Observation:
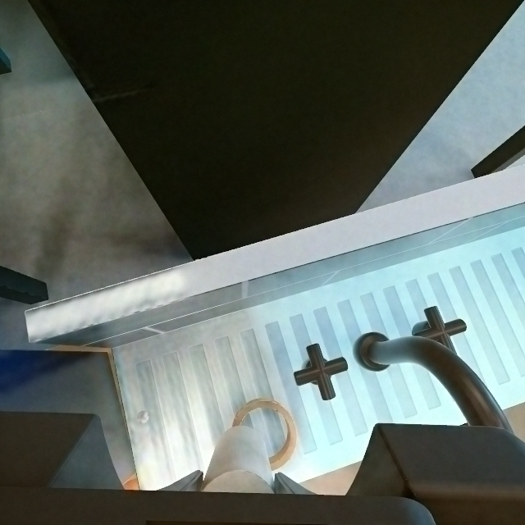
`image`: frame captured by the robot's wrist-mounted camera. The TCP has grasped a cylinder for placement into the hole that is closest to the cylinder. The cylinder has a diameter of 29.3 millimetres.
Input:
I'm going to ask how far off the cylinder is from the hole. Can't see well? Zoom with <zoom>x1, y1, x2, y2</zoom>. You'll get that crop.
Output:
<zoom>160, 345, 340, 525</zoom>
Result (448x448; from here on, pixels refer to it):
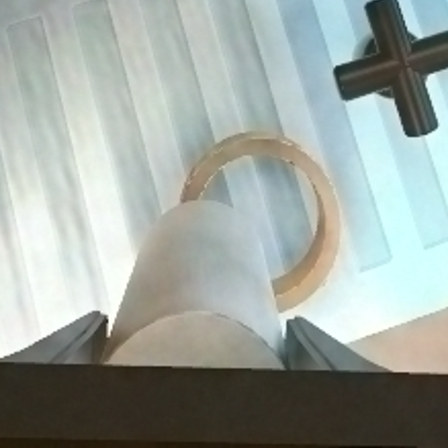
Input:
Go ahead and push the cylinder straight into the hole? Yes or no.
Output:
No. Move the cylinder 14.3 mm right and 6.1 mm up in the image. Then slide it straight in.
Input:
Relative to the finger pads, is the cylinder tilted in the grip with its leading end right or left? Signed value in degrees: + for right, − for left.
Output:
0
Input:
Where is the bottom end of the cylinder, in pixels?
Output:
(201, 269)
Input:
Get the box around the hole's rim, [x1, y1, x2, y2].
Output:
[194, 154, 325, 297]
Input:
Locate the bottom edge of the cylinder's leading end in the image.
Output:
(200, 341)
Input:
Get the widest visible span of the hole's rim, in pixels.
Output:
144
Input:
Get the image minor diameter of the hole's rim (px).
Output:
131
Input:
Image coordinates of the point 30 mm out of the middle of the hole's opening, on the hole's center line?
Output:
(268, 255)
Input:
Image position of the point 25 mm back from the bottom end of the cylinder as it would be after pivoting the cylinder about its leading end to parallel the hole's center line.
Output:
(200, 301)
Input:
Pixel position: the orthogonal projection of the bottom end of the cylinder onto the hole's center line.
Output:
(263, 238)
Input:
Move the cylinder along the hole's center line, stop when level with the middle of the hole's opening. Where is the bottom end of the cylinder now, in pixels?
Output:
(201, 253)
